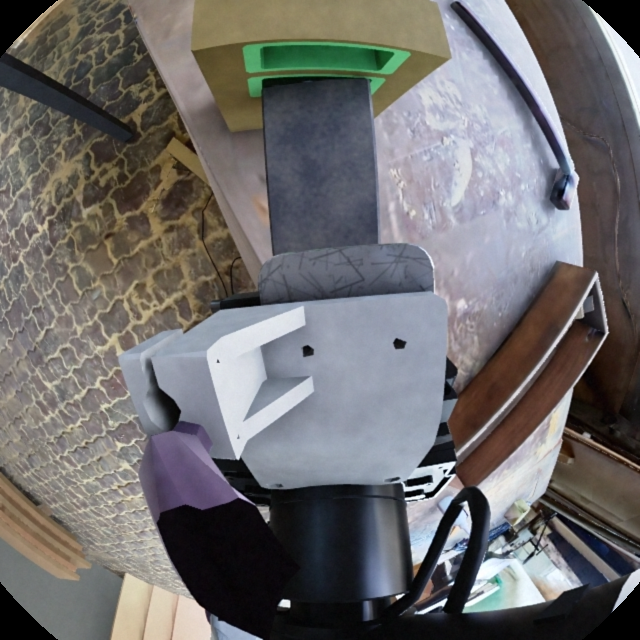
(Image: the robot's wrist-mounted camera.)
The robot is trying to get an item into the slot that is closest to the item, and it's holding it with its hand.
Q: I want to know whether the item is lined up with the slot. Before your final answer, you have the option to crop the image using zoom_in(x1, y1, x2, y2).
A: zoom_in(190, 0, 490, 300)
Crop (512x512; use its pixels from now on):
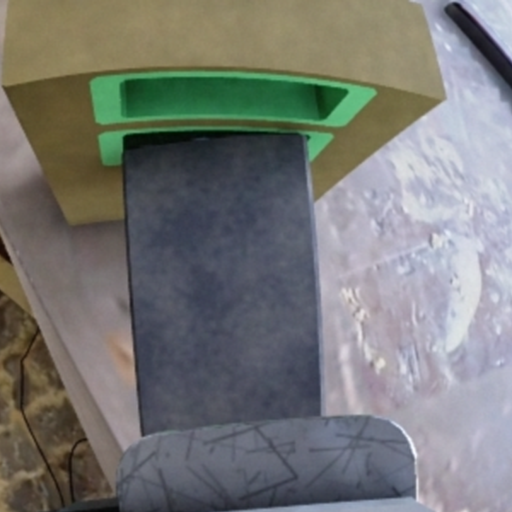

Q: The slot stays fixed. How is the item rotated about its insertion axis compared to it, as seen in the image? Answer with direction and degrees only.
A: counterclockwise 14 degrees

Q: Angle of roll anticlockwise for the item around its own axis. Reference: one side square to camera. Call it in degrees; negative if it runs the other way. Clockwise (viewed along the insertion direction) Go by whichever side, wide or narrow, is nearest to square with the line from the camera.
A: 4

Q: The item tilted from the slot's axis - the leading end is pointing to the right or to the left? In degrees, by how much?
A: 1° right

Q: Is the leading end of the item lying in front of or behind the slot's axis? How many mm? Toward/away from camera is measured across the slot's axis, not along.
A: 0.2 mm behind

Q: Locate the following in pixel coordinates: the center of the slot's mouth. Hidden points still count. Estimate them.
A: (215, 144)

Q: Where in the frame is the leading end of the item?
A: (215, 147)

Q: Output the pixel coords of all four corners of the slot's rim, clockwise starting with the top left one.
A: (122, 134), (312, 135), (293, 159), (123, 161)

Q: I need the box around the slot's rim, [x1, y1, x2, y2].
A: [122, 134, 312, 161]

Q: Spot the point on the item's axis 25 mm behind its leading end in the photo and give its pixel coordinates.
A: (219, 212)

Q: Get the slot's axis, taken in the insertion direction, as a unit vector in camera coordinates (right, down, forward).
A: [-0.08, -0.93, -0.36]

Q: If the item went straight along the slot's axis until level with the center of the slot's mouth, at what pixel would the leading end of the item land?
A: (214, 144)
